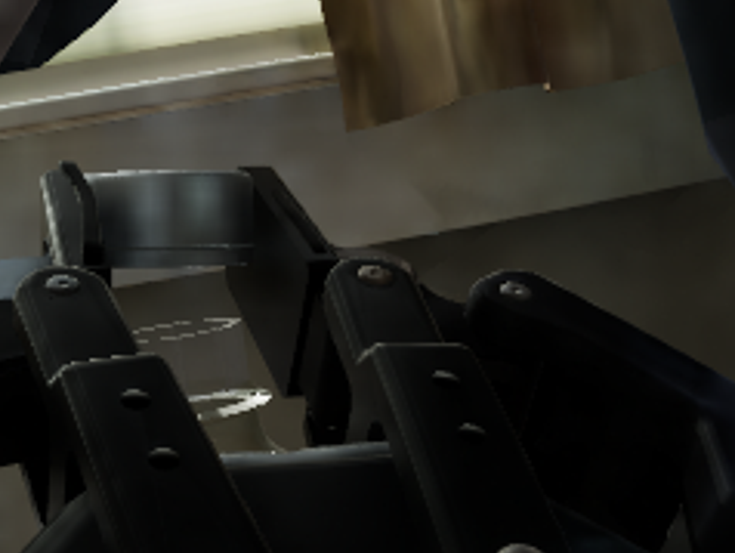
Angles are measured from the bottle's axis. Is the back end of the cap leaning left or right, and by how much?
Right, 7.9°
